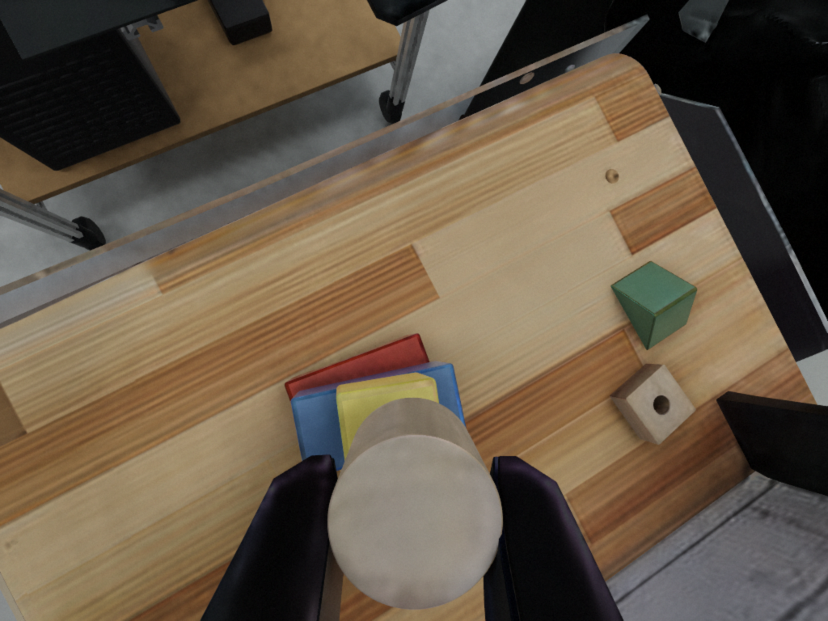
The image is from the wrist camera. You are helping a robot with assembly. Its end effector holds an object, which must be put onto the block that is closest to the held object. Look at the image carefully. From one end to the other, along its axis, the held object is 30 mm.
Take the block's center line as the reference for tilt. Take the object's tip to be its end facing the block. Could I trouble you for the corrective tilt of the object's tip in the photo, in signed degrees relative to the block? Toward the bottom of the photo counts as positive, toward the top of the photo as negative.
+5°
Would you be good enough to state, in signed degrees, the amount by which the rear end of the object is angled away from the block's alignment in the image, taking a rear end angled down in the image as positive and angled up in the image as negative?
+5°
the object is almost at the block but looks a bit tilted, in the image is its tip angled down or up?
its tip is angled up.
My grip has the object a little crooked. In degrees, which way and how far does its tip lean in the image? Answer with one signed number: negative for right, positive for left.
-8°
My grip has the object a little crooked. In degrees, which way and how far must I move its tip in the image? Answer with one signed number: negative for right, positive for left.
8°
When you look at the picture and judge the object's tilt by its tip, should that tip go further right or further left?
The tip should go further left.
